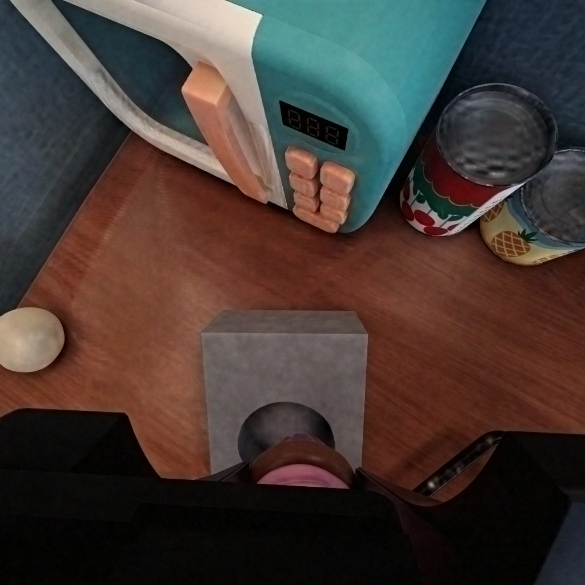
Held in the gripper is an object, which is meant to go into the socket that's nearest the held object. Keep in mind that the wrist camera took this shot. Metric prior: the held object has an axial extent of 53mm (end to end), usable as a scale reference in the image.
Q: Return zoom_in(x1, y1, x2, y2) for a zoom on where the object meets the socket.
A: zoom_in(170, 320, 430, 580)
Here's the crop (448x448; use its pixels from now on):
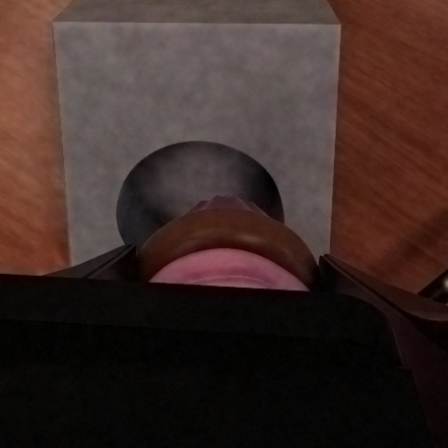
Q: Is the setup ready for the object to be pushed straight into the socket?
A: No. Move the object 8 mm left. Then guide it straight in.
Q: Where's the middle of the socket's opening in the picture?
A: [200, 217]
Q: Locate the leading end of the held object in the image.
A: [226, 231]
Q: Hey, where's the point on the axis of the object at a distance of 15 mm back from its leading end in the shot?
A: [226, 271]
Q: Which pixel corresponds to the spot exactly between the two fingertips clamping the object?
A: [225, 263]
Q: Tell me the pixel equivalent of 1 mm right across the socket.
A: 3.1
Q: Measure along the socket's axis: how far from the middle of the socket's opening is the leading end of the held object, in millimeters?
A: 6 mm
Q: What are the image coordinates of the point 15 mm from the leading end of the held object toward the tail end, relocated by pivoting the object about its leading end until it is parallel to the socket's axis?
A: [225, 271]
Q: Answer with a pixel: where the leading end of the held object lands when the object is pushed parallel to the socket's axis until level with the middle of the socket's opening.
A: [226, 217]
